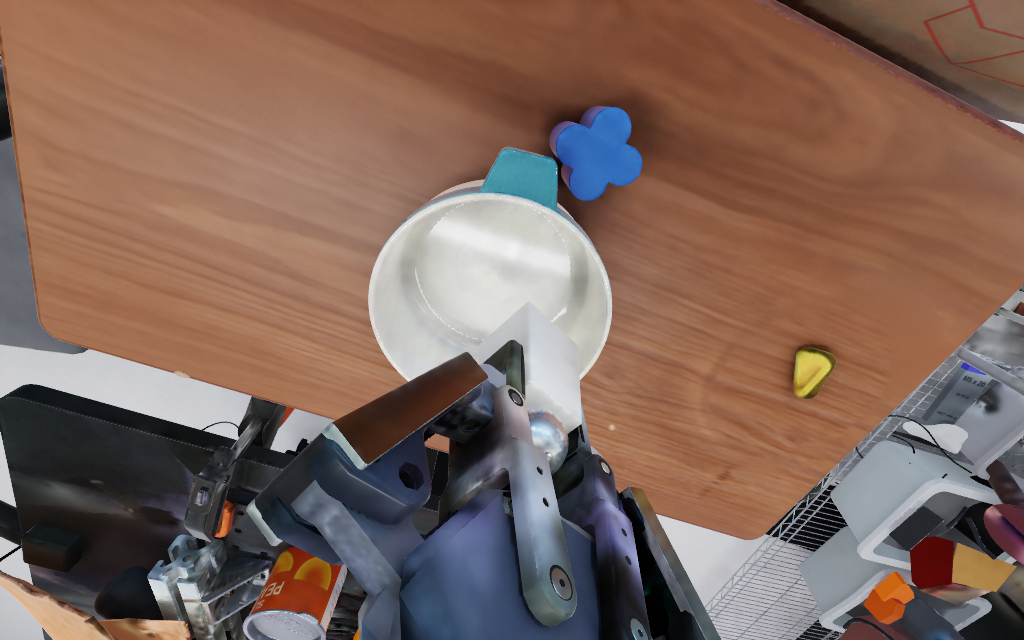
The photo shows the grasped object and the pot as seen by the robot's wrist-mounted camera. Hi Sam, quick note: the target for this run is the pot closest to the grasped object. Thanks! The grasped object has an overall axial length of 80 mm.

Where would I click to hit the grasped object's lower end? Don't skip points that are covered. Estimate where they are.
[528, 345]
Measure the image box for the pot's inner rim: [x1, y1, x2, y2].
[373, 200, 607, 409]
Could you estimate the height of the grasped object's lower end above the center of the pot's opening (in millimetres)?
12 mm
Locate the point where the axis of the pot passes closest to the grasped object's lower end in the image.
[489, 329]
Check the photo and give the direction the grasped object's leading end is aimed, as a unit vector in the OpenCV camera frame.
[0.01, -0.46, 0.89]
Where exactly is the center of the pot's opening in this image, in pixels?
[490, 318]
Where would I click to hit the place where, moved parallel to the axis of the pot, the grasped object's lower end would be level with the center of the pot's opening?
[527, 333]
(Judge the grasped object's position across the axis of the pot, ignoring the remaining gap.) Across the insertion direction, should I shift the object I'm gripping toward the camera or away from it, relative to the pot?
I should shift it toward the camera.
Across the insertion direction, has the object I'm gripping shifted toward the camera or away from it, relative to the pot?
It has shifted away from the camera.
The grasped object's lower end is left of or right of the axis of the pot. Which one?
right
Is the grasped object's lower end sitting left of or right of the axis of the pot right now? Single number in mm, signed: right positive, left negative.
19
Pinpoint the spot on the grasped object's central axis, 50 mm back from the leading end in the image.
[530, 410]
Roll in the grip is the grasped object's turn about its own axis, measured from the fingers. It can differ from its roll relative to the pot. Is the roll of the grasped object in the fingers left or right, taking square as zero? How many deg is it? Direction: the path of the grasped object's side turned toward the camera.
right, 1°
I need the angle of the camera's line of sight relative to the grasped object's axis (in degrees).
31°
